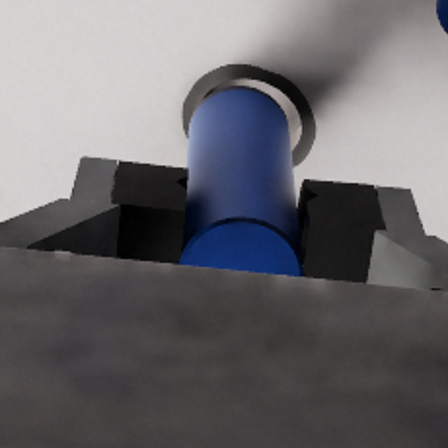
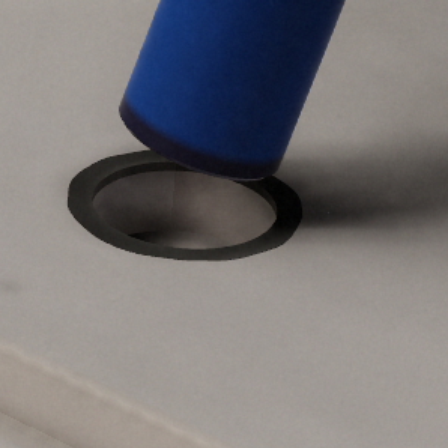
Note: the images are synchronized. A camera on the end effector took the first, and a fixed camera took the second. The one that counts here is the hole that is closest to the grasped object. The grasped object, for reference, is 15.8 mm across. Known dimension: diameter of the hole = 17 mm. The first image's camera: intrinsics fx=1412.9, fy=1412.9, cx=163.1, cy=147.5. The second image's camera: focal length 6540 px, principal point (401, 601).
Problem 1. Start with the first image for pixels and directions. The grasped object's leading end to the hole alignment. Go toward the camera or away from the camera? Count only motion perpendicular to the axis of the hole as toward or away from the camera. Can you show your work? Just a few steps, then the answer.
The first image: leading end at (238, 131), hole at (248, 124)
The second image: leading end at (197, 140), hole at (184, 204)
Let g be the gap along the axis, d the offset away from the first image's camera, and s the offset to the right in the first image
s ≈ -1.1 mm
In the first image it looks 1.6 mm out along the axis: 0.57 g + 0.82 d = 1.6
In the second image it looks 6.0 mm out along the axis: 0.89 g - 0.32 d - 0.34 s = 6.0
Solving: g = 5.6 mm, d = -2.0 mm
=> Away
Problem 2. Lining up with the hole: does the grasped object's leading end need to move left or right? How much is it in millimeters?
1.1 mm right
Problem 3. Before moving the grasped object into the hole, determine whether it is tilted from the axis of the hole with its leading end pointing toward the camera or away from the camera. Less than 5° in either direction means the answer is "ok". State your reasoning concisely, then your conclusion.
Leading end at (238, 131)
30 mm back along its center line: (239, 211)
If it were straight, that would be at (201, 248)
The difference has a component of 41.8 px toward the camera
At about 5.57 px/mm, that's 41.8 / 5.57 = 7.5 mm
Its rear end leans asin(7.5 / 30) = 14° that way, so its leading end points away from the camera
=> Away
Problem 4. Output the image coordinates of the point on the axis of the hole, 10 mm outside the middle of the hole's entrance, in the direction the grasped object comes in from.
(237, 159)
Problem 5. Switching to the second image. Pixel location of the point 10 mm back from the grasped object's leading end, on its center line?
(234, 45)
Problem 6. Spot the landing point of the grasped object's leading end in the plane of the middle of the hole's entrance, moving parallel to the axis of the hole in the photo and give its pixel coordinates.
(192, 194)
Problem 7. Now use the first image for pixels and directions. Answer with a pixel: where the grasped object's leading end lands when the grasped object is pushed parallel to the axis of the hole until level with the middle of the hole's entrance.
(245, 112)
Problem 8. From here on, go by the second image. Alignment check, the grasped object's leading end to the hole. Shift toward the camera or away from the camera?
Toward
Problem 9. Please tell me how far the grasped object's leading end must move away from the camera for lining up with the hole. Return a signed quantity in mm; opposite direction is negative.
-2.2
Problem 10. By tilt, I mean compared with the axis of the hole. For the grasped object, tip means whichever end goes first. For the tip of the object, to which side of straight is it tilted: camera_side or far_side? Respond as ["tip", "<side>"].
["tip", "camera_side"]
